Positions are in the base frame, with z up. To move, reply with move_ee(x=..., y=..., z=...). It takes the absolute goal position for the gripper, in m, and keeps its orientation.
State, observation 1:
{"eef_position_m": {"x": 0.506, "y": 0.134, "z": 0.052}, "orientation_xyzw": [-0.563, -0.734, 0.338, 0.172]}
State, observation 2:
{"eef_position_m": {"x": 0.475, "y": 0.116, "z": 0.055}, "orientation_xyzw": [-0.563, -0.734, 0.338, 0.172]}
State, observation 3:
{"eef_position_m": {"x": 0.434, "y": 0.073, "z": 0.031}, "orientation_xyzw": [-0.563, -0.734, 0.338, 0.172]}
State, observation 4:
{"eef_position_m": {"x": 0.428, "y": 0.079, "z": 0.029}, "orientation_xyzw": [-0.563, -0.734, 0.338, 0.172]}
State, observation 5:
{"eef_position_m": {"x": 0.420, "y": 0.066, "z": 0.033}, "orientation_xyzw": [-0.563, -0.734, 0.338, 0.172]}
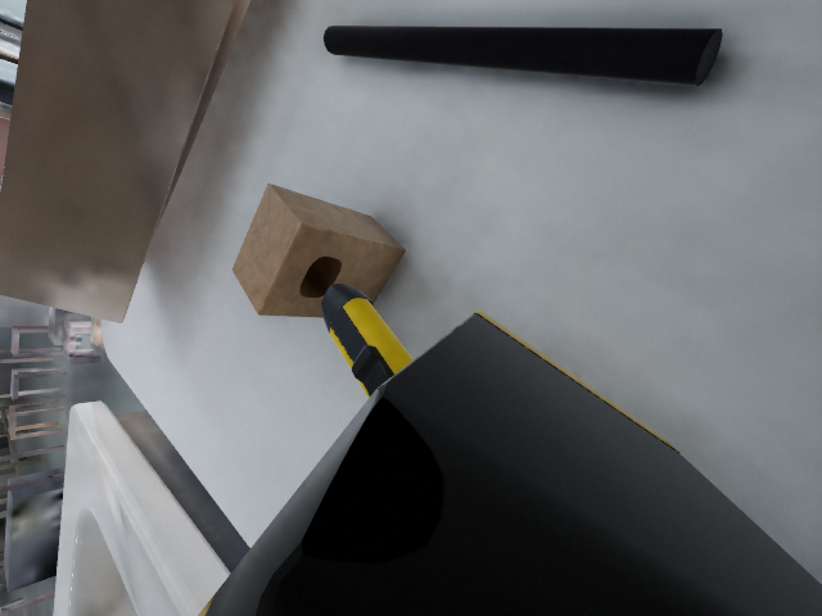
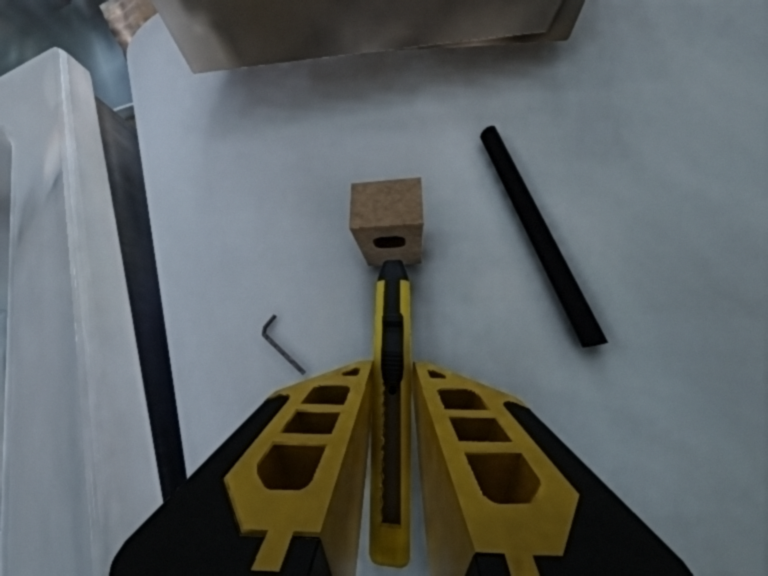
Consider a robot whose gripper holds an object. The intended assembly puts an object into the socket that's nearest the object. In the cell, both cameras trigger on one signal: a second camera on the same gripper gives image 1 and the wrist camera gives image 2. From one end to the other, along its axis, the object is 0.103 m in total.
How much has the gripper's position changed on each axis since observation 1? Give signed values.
{"x": -0.086, "y": -0.068, "z": -0.019}

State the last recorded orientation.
[-0.563, -0.734, 0.338, 0.172]
